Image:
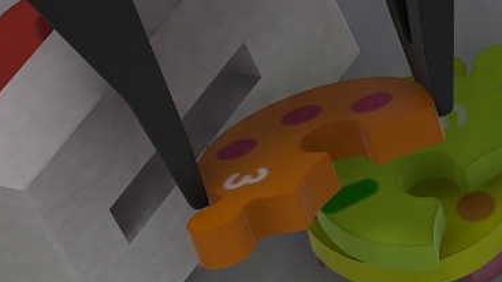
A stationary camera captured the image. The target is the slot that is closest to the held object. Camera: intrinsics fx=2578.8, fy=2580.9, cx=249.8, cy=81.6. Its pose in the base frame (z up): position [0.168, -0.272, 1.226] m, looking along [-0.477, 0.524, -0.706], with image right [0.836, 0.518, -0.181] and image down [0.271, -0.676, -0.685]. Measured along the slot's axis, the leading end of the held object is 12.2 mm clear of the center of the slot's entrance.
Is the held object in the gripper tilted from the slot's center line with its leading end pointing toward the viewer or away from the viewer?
Away
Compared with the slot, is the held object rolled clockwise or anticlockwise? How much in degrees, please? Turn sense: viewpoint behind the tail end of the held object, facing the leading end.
Clockwise, 14.1°
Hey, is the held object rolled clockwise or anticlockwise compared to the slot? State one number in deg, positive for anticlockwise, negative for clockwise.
-14.1
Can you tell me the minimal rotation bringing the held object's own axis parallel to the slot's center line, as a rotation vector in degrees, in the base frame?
[0, 7, 1]
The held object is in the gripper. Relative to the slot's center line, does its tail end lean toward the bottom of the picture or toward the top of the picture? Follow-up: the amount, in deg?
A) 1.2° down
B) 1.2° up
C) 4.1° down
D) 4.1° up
D
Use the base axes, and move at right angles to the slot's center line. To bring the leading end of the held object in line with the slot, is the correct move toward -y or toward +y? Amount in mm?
0 mm
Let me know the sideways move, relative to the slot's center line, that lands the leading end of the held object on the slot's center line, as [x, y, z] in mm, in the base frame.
[0.0, -0.5, -0.1]
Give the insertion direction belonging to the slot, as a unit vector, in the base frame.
[-0.97, 0.02, -0.24]
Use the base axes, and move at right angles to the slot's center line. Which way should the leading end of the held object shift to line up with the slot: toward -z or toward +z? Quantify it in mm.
0 mm
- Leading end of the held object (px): [233, 147]
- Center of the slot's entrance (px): [187, 141]
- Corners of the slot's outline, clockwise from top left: [243, 41], [261, 76], [129, 244], [108, 209]
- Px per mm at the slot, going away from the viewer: 3.2
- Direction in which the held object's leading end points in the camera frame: [-0.70, -0.03, 0.71]
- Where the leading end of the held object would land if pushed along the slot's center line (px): [188, 139]
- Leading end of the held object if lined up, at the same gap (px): [232, 149]
